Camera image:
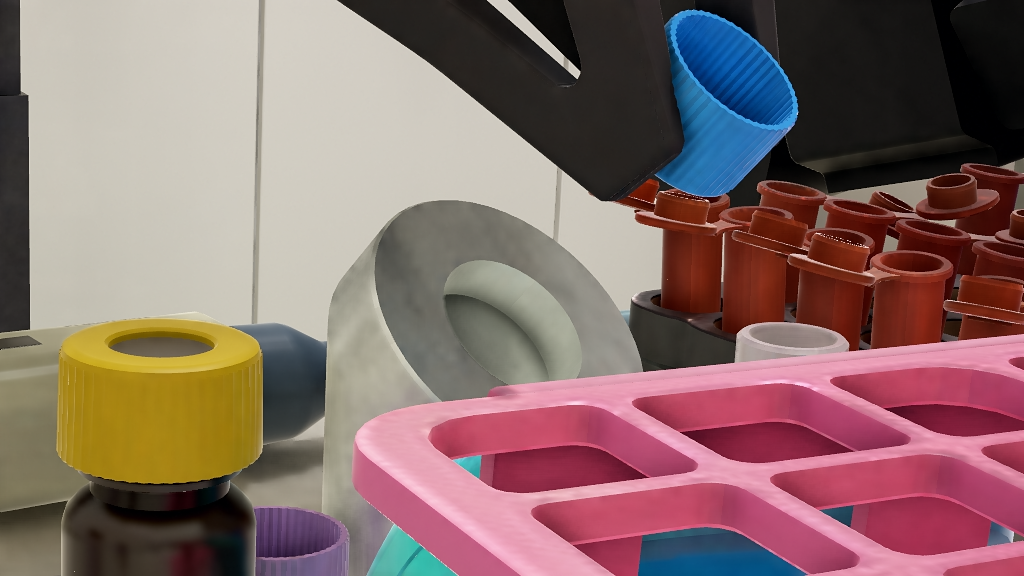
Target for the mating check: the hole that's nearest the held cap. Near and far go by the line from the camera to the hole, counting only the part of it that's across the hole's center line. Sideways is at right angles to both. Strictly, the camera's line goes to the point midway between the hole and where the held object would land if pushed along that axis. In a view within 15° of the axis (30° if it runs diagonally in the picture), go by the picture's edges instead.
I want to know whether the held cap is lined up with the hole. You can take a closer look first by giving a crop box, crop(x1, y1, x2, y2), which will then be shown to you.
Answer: crop(370, 0, 840, 470)
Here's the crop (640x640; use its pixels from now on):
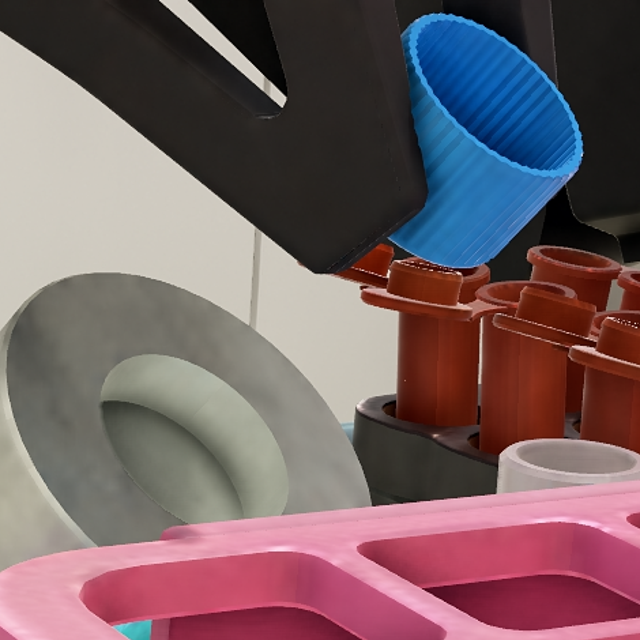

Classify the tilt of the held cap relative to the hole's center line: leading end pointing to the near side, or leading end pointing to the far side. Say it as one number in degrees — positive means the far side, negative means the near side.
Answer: -1.0
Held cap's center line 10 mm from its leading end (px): [470, 123]
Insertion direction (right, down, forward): [-0.54, 0.59, 0.60]
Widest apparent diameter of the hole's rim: 224 px
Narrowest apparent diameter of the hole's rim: 136 px
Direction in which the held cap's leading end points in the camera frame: [-0.54, 0.60, 0.59]
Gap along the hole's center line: 40.6 mm
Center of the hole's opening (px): [195, 443]
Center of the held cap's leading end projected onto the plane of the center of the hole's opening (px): [188, 430]

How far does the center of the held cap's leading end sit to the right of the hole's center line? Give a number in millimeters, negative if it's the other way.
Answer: -1.5
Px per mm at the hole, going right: 9.3
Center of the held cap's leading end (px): [409, 189]
